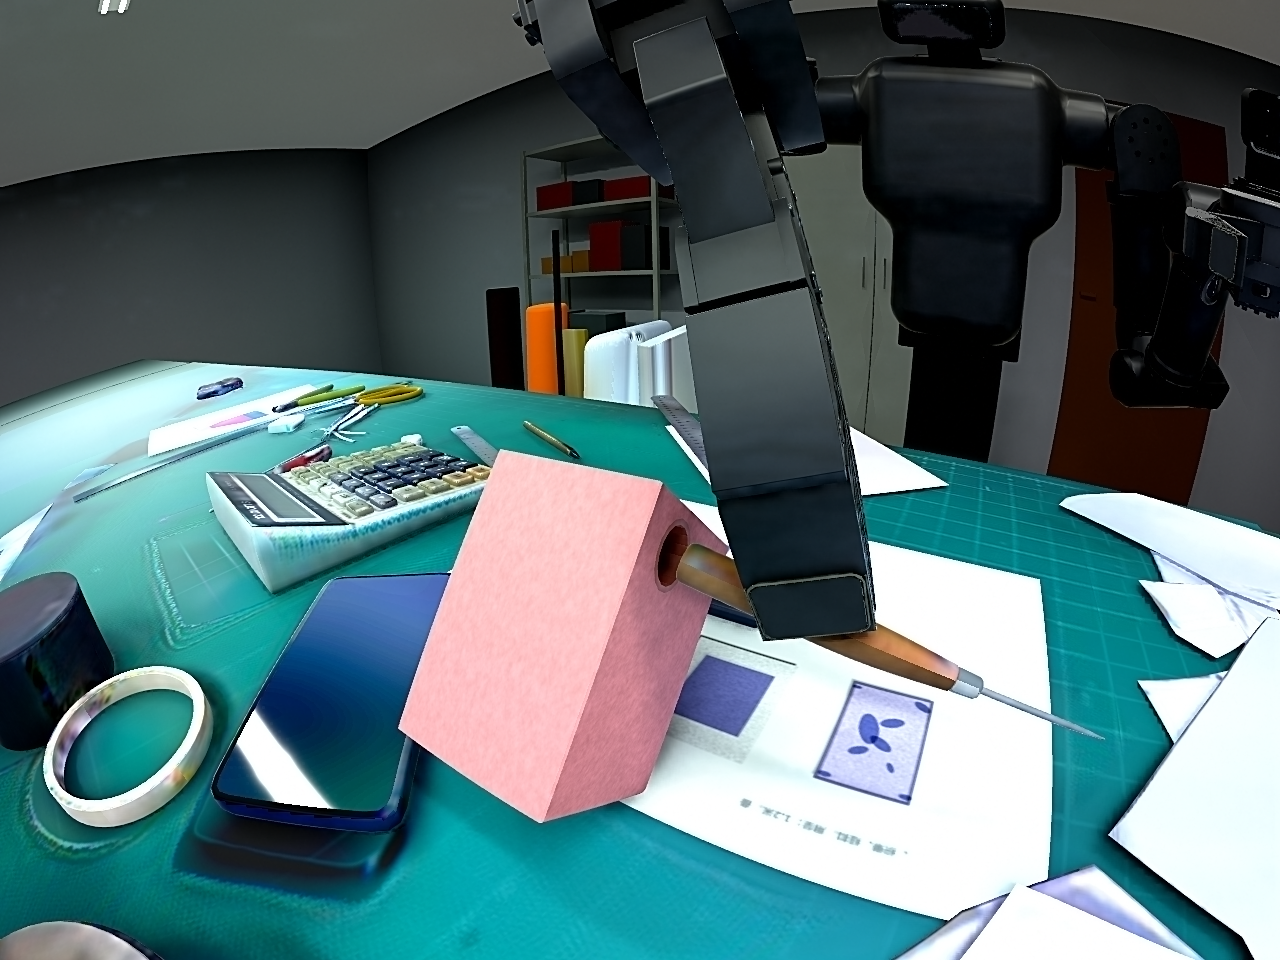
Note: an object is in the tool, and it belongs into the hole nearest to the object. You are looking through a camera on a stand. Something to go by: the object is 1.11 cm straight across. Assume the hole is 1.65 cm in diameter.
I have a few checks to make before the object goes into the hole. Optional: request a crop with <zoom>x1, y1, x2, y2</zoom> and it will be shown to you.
<zoom>610, 500, 740, 630</zoom>
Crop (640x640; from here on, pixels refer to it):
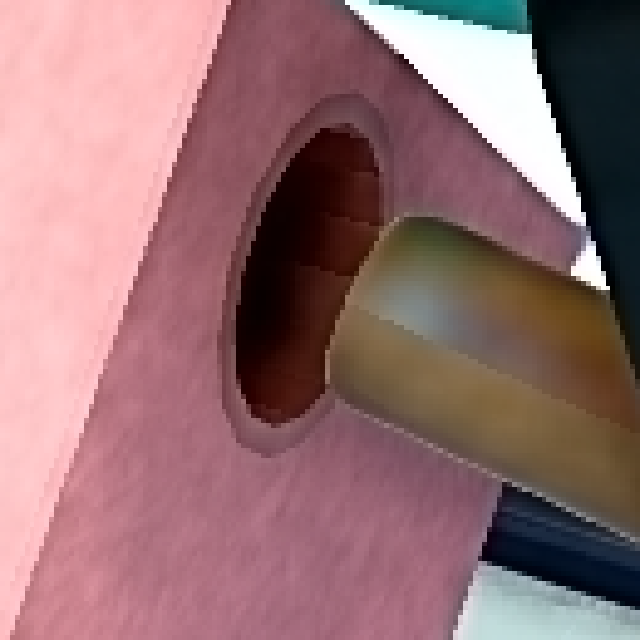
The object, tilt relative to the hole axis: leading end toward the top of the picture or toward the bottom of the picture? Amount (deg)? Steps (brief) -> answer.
Leading end at (361, 297)
10 mm back along its center line: (532, 376)
If it were straight, that would be at (535, 342)
The difference has a component of 33.4 px toward the bottom of the picture
At about 19.43 px/mm, that's 33.4 / 19.43 = 1.7 mm
Its rear end leans asin(1.7 / 10) = 10° that way, so its leading end points toward the top of the picture
So: Up, 10°
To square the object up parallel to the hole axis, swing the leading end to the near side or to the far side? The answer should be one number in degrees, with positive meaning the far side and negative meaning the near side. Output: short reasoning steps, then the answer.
If it were straight, the object would be seen about 67° from end-on
It's seen about 79° from end-on
Its rear end leans 79 - 67 = 12° to the far side, so its leading end points to the near side
So: 12
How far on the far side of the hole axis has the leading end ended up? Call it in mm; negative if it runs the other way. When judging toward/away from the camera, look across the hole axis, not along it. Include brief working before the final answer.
Leading end at (361, 297), hole at (312, 275)
Gap along the axis ≈ 3.4 mm
Pushed straight in, it lands at (305, 282)
Its miss has a component of 4.9 px to the near side
Scale that way ≈ 7.71 px/mm
Offset = 4.9 / 7.71 = 0.6 mm
So: -0.6
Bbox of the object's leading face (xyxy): [312, 203, 408, 390]
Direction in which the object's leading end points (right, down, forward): [-0.87, -0.38, 0.32]
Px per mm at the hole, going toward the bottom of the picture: 18.8
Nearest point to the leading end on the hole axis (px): (368, 290)
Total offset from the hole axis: 0.8 mm
